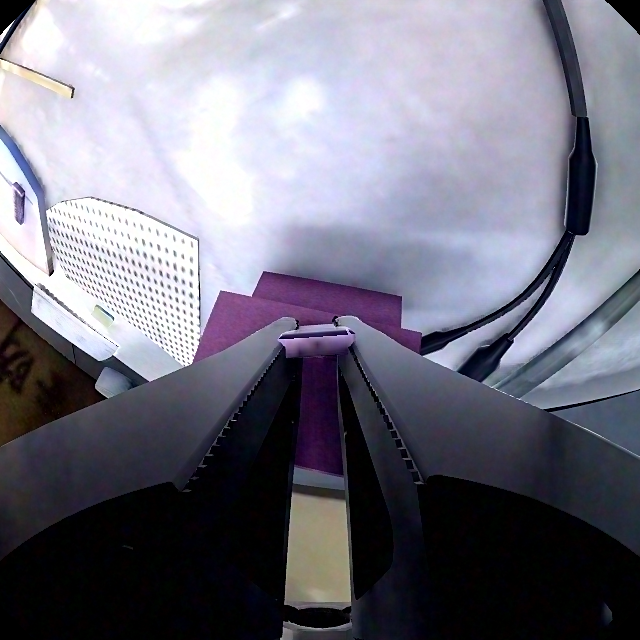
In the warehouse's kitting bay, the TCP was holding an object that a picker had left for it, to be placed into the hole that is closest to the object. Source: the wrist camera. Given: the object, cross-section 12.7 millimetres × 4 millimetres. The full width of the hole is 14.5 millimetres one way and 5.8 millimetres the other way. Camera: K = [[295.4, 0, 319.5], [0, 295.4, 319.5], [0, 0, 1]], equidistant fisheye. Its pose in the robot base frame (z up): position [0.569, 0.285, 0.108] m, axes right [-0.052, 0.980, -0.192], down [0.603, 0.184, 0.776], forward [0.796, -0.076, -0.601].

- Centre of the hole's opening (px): [319, 348]
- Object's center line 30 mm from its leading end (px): [317, 340]
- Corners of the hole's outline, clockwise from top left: [298, 333], [346, 344], [342, 362], [293, 351]
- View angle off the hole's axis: 19.2°
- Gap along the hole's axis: 4 mm
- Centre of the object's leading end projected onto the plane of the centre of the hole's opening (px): [319, 336]
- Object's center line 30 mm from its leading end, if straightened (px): [320, 272]
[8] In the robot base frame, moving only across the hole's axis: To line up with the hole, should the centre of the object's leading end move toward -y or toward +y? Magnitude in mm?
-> +y, 1 mm
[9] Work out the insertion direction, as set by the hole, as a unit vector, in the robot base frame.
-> [0.98, 0.00, -0.22]
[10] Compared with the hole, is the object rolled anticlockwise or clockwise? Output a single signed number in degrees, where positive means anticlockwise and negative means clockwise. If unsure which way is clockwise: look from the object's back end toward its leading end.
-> 17.1
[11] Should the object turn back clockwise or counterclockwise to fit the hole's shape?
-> clockwise
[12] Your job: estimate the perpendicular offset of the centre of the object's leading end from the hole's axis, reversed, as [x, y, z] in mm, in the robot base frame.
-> [0.8, 0.8, 3.5]
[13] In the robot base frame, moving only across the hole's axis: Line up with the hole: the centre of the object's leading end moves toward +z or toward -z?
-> +z
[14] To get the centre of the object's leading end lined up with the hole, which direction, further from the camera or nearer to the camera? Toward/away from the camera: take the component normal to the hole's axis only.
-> Nearer
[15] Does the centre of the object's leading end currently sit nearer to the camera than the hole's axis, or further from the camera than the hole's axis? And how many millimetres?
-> Further, 4 mm
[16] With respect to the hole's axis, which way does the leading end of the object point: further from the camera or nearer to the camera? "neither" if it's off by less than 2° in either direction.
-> Further
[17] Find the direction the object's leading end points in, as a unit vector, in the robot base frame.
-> [0.79, -0.07, -0.61]
